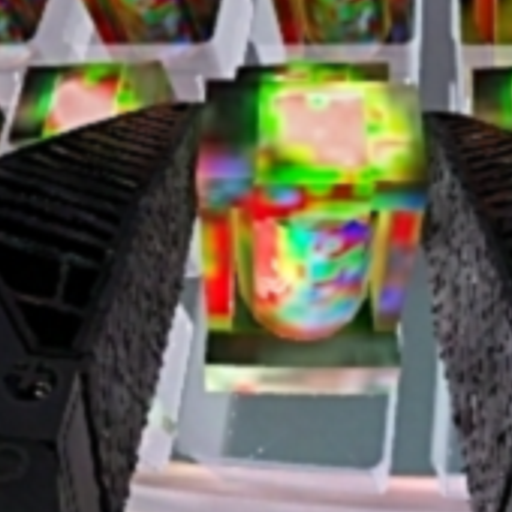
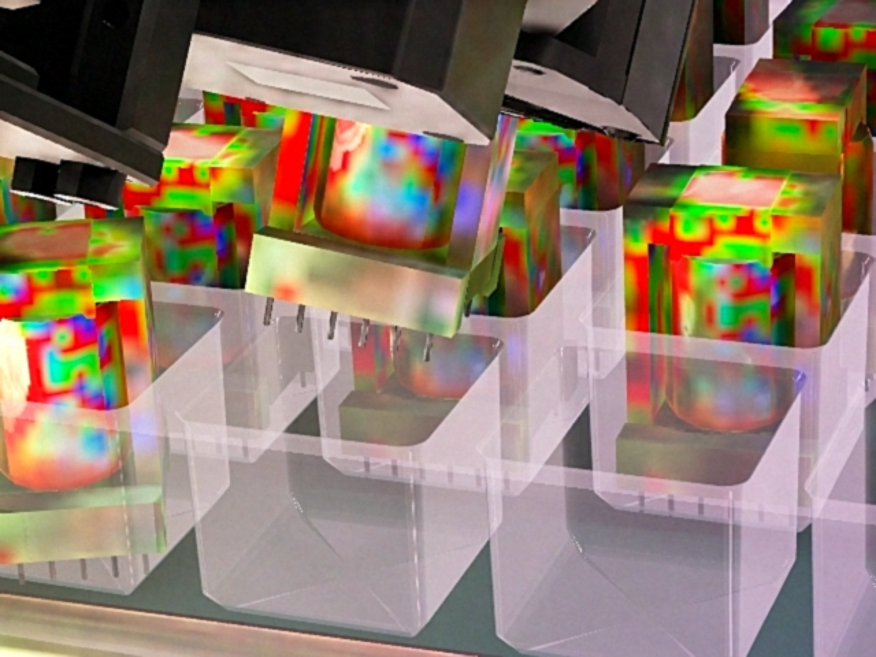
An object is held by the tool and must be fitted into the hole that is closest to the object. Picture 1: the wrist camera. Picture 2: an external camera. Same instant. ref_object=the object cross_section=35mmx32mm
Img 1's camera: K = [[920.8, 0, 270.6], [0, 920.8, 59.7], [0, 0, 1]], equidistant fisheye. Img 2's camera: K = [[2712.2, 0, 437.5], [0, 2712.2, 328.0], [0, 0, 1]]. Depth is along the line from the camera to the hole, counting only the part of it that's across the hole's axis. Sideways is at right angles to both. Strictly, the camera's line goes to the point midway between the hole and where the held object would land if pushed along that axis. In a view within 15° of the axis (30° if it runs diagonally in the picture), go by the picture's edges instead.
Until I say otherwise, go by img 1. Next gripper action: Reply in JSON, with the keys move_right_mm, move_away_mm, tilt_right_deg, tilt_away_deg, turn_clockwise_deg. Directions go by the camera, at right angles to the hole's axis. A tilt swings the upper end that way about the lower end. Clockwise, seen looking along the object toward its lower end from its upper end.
{"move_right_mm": -5.0, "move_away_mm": -3.5, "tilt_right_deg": -14, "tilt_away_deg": -6, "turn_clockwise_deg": 8}
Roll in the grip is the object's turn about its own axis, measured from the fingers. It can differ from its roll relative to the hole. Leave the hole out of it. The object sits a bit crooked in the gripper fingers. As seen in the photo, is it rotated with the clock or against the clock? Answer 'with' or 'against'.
against
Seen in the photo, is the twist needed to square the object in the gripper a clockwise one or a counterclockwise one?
It's a clockwise twist.
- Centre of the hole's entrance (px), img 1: (288, 362)
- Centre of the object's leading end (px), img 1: (299, 322)
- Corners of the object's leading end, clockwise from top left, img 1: (233, 254), (365, 256), (373, 396), (225, 394)
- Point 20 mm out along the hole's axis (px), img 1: (270, 325)
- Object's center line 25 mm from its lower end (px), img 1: (305, 242)
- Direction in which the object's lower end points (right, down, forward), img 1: [-0.01, 0.75, 0.66]
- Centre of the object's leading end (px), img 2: (369, 320)
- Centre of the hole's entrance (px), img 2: (343, 377)
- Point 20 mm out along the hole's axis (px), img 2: (335, 258)
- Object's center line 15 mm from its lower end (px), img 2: (385, 227)
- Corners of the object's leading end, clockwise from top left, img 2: (262, 324), (314, 281), (469, 316), (428, 362)
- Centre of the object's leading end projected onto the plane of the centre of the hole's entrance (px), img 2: (372, 365)
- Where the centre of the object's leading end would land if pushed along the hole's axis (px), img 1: (305, 336)
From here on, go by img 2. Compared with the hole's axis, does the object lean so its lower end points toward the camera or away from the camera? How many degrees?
Toward, 8°
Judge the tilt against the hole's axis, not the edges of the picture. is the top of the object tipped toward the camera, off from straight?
no
